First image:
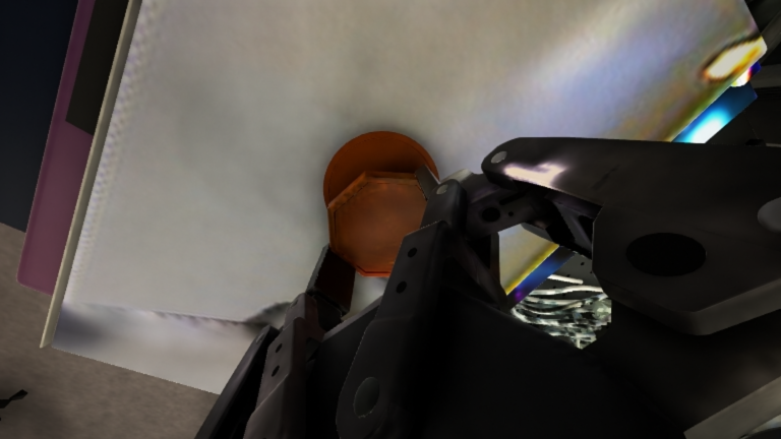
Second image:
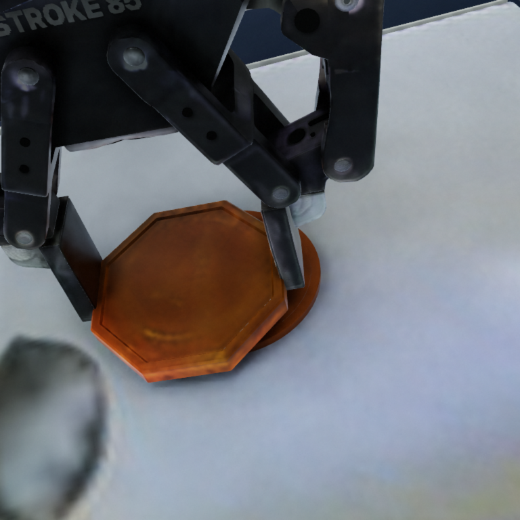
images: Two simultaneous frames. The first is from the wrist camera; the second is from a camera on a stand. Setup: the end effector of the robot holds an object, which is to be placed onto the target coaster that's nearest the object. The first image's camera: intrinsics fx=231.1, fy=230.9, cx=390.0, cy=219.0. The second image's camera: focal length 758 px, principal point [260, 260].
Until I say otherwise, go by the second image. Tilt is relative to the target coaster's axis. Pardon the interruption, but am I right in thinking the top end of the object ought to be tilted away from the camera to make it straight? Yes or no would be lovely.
Yes
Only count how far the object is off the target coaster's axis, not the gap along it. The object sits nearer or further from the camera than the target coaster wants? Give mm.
Nearer, 12.0 mm.
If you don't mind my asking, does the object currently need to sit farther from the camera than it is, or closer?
farther
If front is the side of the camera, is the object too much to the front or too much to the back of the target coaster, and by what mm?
Too much to the front, 12.0 mm.
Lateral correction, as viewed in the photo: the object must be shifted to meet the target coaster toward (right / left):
Right
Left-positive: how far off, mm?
12.2 mm
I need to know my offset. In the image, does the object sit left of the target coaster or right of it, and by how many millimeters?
Left of it, 12.2 mm
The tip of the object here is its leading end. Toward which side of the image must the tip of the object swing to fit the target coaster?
Left
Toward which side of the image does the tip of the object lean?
Right
